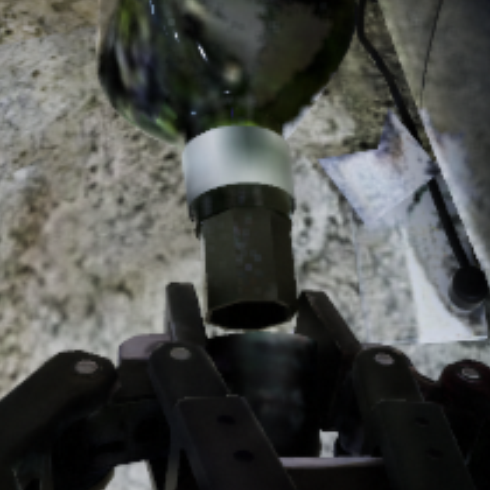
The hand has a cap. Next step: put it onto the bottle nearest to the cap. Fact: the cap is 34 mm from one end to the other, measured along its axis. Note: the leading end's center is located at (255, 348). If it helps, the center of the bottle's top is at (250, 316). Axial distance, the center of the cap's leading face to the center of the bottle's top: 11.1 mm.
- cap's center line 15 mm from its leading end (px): (256, 408)
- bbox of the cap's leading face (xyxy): [192, 331, 317, 362]
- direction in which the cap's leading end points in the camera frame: [0.02, -0.95, 0.30]
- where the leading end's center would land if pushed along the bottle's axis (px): (252, 305)
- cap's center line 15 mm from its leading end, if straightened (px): (258, 408)

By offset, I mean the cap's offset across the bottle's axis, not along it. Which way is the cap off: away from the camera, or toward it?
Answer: toward

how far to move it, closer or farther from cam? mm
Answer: farther, 7.6 mm
